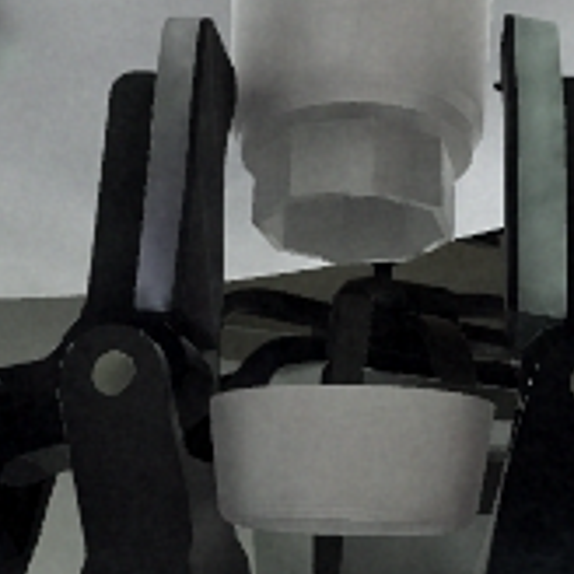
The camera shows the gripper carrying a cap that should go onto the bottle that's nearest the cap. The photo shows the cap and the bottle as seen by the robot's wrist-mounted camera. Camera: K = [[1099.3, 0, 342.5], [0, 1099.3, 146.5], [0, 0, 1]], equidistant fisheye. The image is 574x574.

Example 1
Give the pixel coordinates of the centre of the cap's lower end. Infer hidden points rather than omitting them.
(351,408)
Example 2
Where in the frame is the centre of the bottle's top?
(354,230)
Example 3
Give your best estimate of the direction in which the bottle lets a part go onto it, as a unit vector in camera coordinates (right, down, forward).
[0.03, -0.90, 0.44]
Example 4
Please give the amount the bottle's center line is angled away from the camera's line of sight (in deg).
68
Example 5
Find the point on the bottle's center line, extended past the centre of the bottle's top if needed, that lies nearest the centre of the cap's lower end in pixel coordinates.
(348,434)
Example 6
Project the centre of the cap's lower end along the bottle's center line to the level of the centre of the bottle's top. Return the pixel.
(357,183)
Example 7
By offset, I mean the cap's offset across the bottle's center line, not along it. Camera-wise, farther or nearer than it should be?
Nearer
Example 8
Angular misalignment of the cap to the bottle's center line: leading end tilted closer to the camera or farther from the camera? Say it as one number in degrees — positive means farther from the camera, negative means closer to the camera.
-5
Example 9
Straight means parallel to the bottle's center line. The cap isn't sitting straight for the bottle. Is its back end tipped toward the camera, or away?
Away
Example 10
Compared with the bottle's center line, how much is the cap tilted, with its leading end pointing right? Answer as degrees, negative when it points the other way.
0
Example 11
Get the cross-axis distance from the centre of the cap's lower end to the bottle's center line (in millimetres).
15.8
